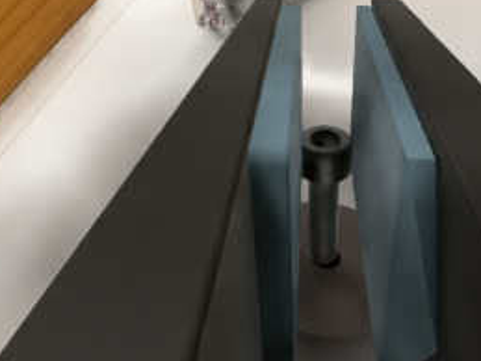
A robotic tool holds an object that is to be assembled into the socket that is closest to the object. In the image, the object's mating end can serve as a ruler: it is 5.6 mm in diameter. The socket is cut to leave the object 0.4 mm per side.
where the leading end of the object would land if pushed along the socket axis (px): x=321, y=264
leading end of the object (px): x=322, y=253

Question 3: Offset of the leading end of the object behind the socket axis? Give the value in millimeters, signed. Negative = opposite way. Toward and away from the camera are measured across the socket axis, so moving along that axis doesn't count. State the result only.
-2.2

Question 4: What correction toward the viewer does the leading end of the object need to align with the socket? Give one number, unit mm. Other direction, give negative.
-2.2
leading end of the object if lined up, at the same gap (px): x=326, y=246
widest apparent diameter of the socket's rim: 32 px
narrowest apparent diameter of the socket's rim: 23 px
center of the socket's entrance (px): x=325, y=256

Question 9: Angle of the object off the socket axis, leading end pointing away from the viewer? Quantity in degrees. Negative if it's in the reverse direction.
+5

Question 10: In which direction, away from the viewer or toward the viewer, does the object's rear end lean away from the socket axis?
toward
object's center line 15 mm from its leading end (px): x=323, y=190
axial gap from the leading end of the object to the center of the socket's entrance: 2.6 mm
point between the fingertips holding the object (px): x=325, y=85
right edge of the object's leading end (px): x=337, y=255

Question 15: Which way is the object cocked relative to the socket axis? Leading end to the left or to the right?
right
